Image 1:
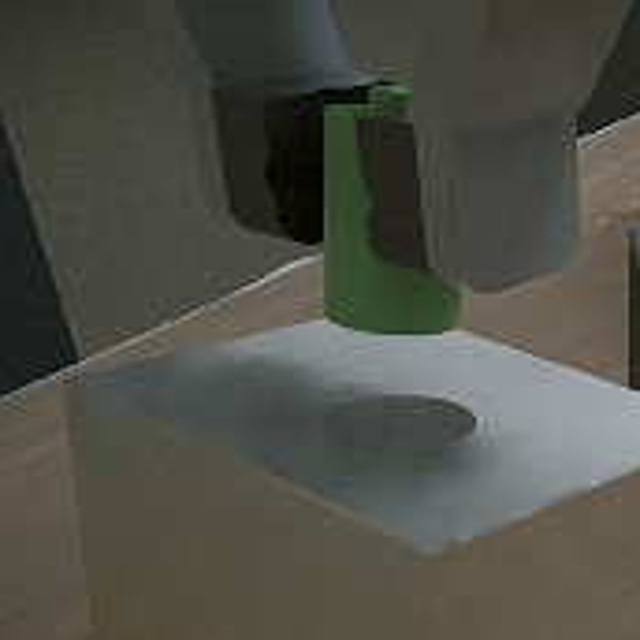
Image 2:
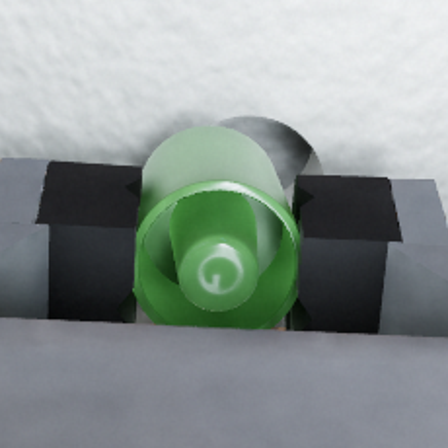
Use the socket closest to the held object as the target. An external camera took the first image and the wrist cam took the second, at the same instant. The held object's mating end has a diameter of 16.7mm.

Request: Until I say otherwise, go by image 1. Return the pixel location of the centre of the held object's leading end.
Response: (392, 319)
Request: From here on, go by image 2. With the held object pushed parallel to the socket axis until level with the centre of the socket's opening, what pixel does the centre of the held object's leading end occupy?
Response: (206, 156)
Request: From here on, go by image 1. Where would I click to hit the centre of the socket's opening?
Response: (397, 422)
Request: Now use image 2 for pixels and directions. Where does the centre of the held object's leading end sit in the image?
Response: (208, 192)
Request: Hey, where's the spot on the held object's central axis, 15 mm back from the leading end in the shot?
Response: (213, 235)
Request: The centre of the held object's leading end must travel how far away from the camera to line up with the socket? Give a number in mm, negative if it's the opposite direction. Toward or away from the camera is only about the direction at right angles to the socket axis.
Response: 4.5
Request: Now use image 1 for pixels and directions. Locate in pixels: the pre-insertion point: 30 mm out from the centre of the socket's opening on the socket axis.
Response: (389, 170)
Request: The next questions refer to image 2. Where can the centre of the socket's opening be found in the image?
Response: (247, 188)
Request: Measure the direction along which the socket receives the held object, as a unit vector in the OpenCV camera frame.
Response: [-0.07, -0.36, 0.93]
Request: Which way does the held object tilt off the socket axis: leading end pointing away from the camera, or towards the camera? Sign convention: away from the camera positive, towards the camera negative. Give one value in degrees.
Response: 5.8
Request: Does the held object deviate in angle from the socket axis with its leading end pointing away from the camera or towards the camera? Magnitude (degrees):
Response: 5.8 degrees away
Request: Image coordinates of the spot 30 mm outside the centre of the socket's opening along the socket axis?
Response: (261, 303)
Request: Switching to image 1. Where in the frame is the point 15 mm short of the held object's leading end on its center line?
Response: (400, 195)
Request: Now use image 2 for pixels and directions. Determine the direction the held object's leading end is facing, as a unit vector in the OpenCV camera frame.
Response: [-0.08, -0.26, 0.96]
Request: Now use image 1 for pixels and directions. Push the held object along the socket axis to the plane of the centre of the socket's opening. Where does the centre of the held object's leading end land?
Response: (395, 403)
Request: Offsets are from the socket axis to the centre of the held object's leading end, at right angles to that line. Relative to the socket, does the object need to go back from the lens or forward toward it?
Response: Forward toward the lens, 6.4 mm.
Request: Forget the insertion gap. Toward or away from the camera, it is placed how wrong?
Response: Too far away from the camera
